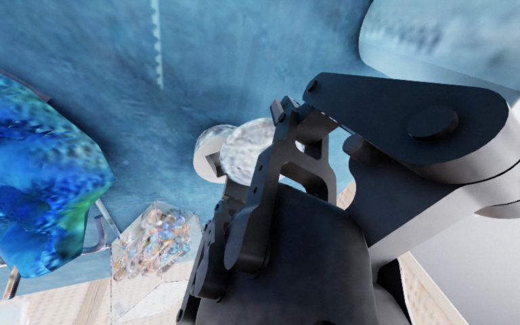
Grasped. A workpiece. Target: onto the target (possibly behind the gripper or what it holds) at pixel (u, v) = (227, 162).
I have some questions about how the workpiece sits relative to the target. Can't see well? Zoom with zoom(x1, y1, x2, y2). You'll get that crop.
zoom(120, 50, 330, 260)
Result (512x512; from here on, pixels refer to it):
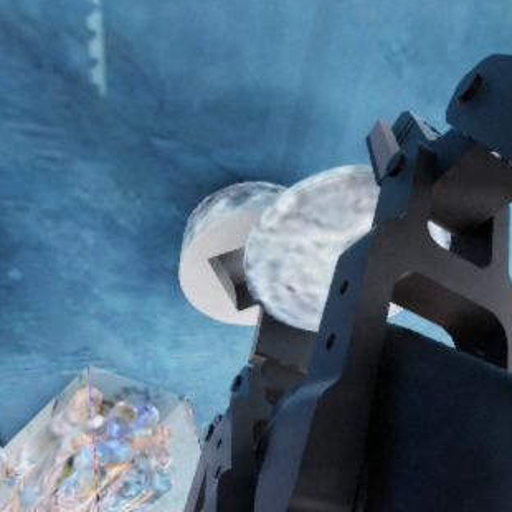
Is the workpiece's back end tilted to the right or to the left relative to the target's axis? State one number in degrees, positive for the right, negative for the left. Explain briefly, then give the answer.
Leading end at (348, 256)
10 mm back along its center line: (356, 278)
If it were straight, that would be at (358, 277)
The difference has a component of 2.3 px to the left
At about 3.31 px/mm, that's 2.3 / 3.31 = 0.7 mm
Its back end leans asin(0.7 / 10) = 4° that way, so its leading end points to the right
Answer: -4
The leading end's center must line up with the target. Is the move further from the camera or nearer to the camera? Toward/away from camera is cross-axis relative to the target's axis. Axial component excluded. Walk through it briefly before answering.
Leading end at (348, 256), target at (262, 274)
Gap along the axis ≈ 25.9 mm
Pushed straight on, it lands at (326, 211)
Its miss has a component of 40.0 px nearer to the camera
Scale that way ≈ 2.04 px/mm
Offset = 40.0 / 2.04 = 19.6 mm
Answer: further
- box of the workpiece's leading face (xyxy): [243, 163, 444, 322]
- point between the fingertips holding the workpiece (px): (340, 230)
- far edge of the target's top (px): (283, 320)
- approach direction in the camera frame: [-0.29, -0.67, 0.69]
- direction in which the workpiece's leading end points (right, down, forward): [-0.22, -0.68, 0.70]
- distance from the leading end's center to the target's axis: 36.2 mm
